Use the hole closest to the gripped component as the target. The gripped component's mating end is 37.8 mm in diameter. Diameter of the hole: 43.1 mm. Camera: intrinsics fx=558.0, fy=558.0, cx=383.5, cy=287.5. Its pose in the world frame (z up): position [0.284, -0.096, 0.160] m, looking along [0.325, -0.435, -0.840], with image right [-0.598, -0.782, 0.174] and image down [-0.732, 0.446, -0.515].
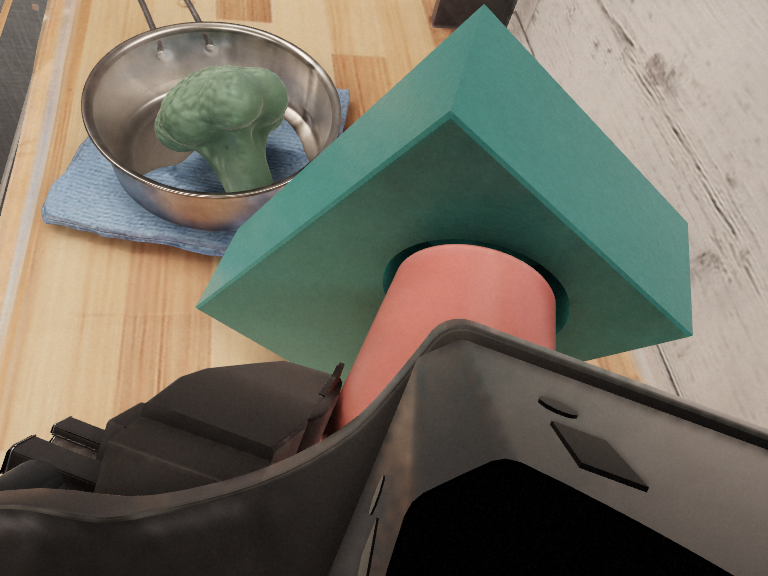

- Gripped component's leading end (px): (473, 294)
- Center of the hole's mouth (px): (472, 301)
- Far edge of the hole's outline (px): (462, 345)
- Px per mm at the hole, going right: 4.4
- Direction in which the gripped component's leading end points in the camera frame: [0.27, -0.80, 0.54]
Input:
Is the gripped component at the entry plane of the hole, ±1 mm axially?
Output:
No
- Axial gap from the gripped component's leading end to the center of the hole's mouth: 7.4 mm
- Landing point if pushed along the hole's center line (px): (479, 266)
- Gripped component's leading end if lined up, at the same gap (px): (466, 327)
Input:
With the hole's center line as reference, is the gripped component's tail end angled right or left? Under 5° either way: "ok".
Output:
ok
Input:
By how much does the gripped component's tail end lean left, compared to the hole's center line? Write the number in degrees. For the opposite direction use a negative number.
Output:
0
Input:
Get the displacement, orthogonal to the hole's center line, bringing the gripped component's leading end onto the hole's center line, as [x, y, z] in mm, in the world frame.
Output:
[-2.1, -1.6, -13.0]
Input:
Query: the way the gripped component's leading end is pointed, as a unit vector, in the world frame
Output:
[0.60, -0.80, 0.01]
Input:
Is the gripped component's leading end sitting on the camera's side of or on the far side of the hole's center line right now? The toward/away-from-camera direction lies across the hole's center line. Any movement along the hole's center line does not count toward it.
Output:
Camera's side
